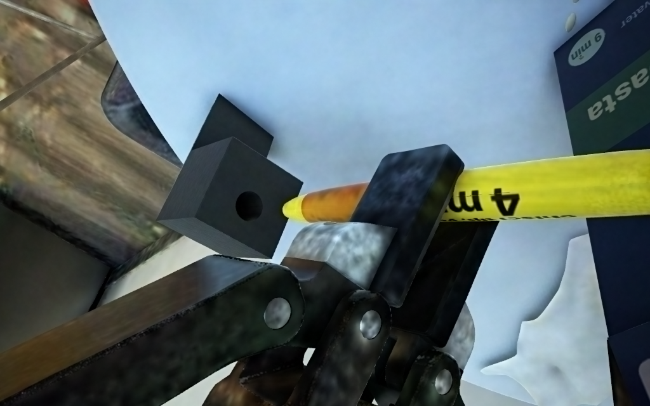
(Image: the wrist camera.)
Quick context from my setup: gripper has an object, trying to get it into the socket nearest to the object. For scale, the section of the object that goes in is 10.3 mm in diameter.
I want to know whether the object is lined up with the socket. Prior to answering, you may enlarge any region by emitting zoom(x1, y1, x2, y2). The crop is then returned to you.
zoom(210, 140, 370, 300)
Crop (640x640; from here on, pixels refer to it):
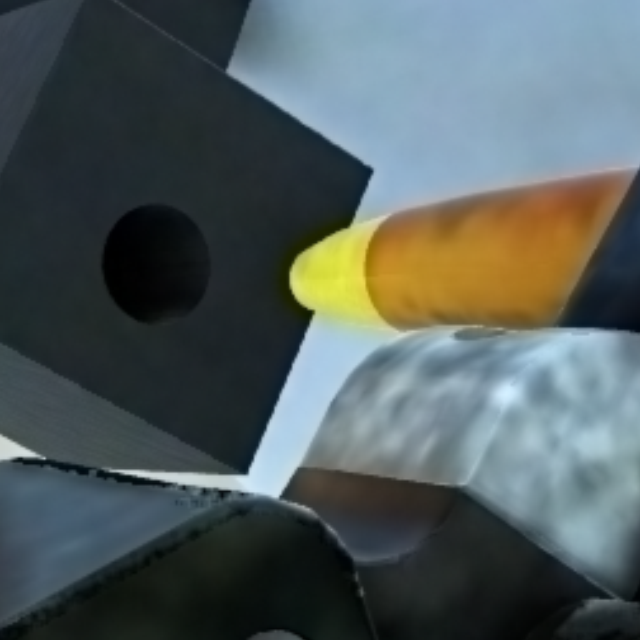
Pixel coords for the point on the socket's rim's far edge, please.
(210, 259)
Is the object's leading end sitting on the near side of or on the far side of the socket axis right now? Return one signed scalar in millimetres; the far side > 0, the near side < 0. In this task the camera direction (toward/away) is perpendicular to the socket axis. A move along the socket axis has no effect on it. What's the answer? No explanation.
1.9
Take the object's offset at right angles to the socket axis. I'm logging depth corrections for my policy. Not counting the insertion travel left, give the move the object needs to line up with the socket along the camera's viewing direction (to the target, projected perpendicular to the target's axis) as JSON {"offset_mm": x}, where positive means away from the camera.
{"offset_mm": -1.9}
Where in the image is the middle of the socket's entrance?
(157, 264)
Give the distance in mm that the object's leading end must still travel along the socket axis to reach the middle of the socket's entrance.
23.1 mm
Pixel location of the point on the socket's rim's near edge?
(102, 269)
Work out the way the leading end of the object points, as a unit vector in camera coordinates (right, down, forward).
[-0.59, 0.06, 0.80]
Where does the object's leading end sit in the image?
(313, 279)
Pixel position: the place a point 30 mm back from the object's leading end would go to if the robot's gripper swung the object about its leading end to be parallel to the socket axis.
(534, 259)
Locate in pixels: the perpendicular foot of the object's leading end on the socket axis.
(290, 249)
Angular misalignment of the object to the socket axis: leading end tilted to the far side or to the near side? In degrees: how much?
near side, 0.2°
